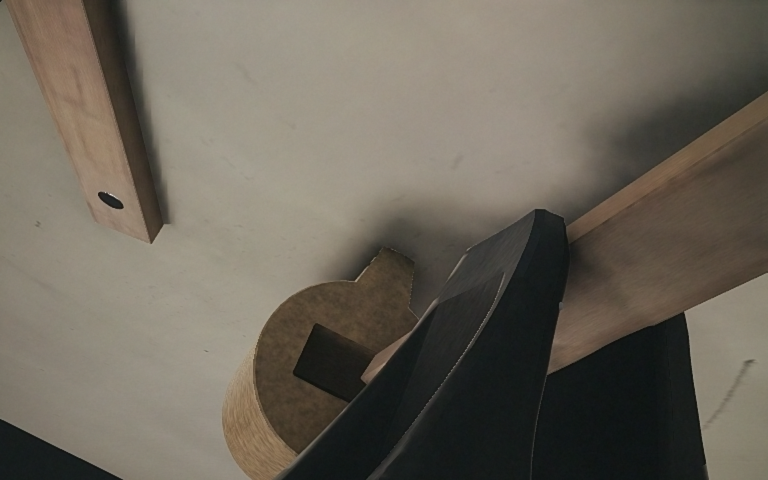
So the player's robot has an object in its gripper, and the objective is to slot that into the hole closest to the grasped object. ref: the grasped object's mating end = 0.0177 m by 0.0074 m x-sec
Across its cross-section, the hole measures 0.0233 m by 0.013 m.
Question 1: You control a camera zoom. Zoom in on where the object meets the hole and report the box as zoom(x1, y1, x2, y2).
zoom(160, 120, 520, 480)
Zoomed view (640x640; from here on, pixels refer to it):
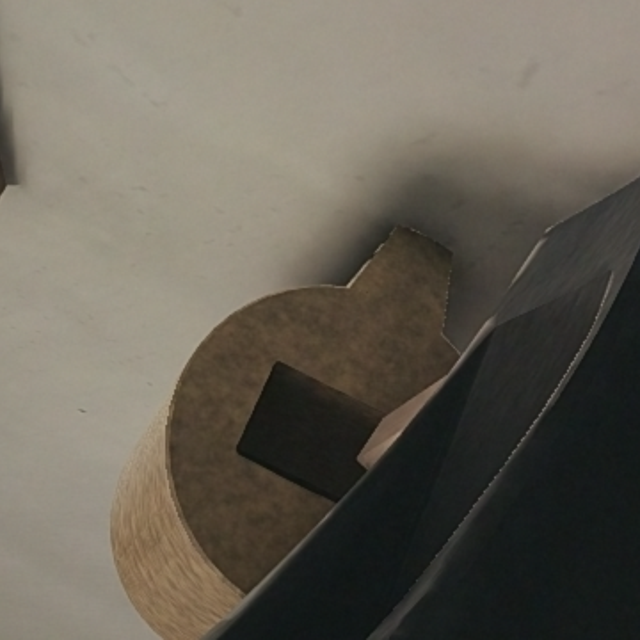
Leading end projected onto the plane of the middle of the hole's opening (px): (410, 495)
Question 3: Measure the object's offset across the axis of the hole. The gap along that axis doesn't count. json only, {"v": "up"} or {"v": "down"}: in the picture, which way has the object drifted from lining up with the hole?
{"v": "down"}
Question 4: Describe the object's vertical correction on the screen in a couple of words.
Move it up
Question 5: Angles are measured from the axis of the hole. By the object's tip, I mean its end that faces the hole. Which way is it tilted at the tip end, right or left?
left
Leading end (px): (423, 486)
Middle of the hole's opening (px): (341, 447)
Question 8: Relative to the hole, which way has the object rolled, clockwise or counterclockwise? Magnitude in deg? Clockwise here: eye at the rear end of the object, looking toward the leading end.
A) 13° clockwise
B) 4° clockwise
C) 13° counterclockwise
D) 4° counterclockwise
A
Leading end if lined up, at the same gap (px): (352, 438)
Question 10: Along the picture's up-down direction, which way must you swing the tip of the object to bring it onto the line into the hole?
Upward
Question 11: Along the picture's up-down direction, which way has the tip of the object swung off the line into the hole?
Downward
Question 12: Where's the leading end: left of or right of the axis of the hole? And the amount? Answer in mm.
8.9 mm right
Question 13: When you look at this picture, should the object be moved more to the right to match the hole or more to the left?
left
